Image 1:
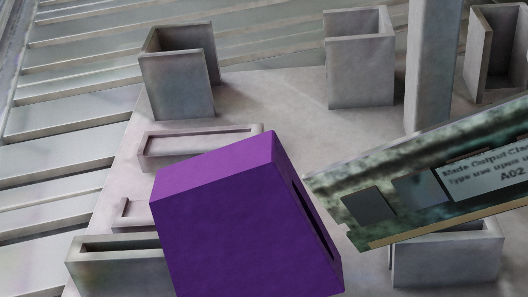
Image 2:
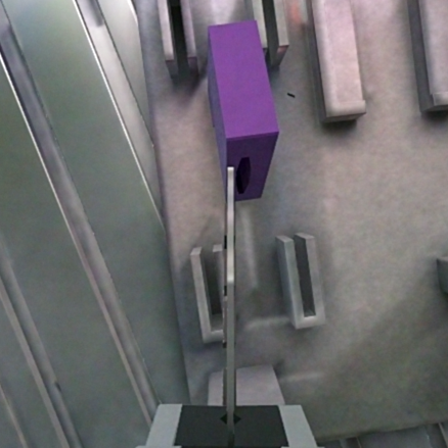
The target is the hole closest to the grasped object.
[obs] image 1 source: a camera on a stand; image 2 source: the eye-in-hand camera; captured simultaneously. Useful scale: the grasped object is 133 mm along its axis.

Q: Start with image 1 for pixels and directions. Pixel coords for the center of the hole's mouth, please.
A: [314, 222]

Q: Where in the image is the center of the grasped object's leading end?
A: [332, 215]

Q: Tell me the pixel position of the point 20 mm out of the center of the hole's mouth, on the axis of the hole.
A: [382, 202]

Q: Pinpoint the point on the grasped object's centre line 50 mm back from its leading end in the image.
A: [525, 152]

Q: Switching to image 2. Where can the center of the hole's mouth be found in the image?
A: [242, 177]

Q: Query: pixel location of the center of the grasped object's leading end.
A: [229, 194]

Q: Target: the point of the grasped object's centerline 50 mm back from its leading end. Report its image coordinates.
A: [229, 372]

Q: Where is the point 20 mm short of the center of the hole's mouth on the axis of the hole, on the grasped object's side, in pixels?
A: [252, 237]

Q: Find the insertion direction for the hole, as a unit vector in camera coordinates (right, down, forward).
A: [-0.14, -0.95, 0.29]

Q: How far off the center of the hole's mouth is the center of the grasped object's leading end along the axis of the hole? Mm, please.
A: 7.0 mm

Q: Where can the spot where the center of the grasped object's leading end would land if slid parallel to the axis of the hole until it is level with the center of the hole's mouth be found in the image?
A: [226, 173]

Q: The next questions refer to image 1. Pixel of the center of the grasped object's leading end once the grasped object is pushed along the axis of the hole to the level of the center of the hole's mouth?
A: [307, 223]

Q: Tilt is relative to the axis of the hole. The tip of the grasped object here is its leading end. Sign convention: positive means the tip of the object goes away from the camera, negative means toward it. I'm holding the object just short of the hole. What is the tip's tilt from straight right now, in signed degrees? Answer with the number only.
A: 13

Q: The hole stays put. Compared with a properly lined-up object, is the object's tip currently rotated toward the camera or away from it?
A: The tip is rotated 13° away from the camera.

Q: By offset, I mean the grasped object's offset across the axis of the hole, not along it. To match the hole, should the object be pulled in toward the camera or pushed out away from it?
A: Pushed out

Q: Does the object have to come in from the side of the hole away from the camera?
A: No

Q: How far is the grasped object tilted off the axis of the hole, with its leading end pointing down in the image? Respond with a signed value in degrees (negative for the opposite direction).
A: 1
